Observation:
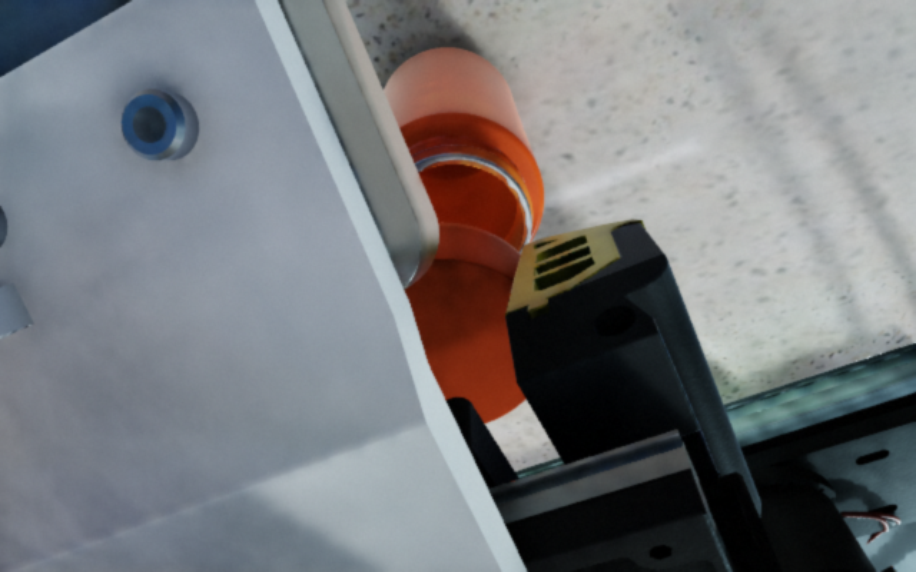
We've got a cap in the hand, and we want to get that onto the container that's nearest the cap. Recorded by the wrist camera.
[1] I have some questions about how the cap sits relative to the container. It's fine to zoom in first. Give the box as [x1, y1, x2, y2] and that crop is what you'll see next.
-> [330, 80, 690, 440]
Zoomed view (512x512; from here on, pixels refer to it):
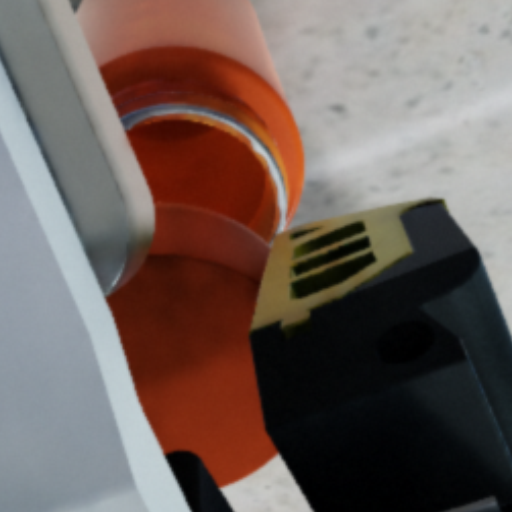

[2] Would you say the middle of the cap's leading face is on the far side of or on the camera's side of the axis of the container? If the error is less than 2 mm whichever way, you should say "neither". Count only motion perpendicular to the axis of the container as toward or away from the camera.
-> far side

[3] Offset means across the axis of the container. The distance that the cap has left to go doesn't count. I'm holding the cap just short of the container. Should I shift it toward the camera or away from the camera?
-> I should shift it toward the camera.
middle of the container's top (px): [175, 213]
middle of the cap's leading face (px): [162, 325]
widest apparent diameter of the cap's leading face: 277 px
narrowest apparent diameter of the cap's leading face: 230 px
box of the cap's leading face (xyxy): [24, 201, 301, 433]
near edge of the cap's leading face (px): [156, 201]
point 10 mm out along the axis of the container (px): [177, 238]
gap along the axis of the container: 12.7 mm
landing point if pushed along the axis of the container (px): [161, 290]
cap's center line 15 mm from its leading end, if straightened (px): [163, 372]
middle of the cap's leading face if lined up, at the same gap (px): [177, 245]
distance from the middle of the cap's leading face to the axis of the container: 16.4 mm
